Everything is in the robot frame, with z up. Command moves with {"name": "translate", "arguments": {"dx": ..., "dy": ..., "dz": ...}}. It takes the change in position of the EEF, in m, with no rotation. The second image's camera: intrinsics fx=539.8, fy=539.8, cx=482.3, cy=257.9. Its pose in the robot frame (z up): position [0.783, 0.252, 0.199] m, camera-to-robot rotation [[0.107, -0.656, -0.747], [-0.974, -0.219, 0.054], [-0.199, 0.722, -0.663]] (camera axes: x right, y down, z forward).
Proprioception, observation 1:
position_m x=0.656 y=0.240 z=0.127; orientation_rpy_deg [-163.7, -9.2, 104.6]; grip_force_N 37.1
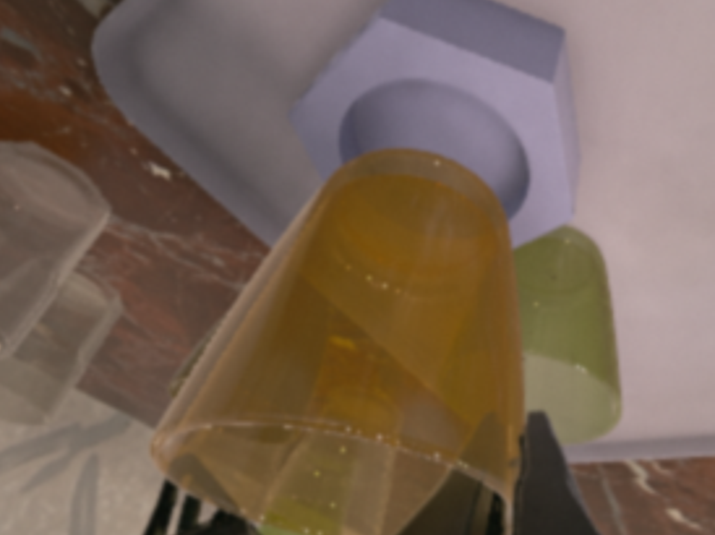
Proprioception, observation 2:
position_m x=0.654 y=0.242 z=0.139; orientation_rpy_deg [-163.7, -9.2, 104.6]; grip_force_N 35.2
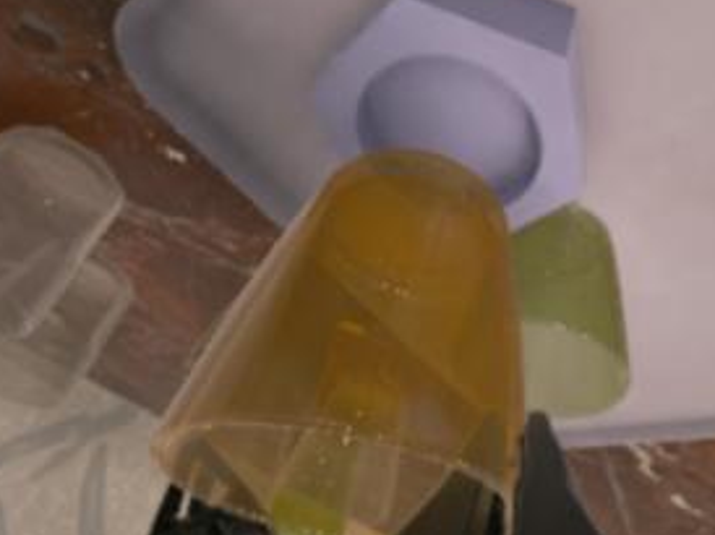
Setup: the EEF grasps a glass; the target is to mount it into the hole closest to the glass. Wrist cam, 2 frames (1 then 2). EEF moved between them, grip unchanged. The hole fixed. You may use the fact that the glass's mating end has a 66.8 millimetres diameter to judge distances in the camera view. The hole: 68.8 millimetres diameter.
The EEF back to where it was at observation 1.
{"name": "translate", "arguments": {"dx": 0.002, "dy": -0.002, "dz": -0.012}}
